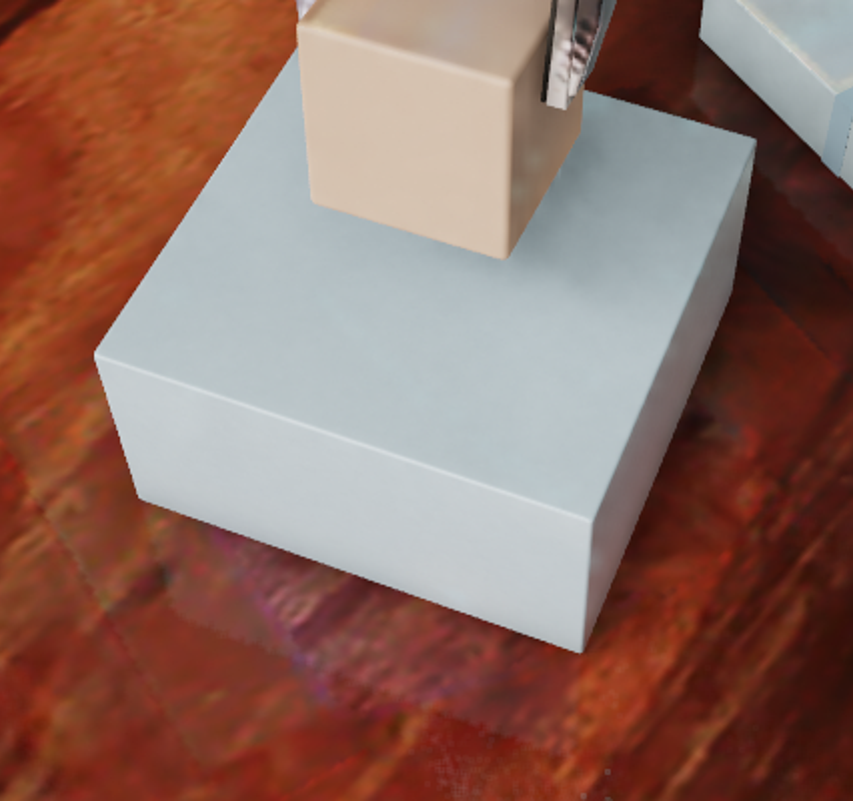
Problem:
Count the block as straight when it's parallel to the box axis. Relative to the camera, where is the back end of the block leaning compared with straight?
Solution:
Away from the camera

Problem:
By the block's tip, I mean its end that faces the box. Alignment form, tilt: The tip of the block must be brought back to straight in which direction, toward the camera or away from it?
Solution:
The tip must be brought back 5.7° away from the camera.

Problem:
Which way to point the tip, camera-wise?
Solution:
Away from the camera.

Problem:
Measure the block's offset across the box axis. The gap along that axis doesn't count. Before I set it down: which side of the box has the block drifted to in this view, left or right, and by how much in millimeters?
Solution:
Right, 3.0 millimeters

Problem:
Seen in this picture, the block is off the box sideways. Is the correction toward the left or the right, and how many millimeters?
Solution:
Toward the left, 3.0 mm
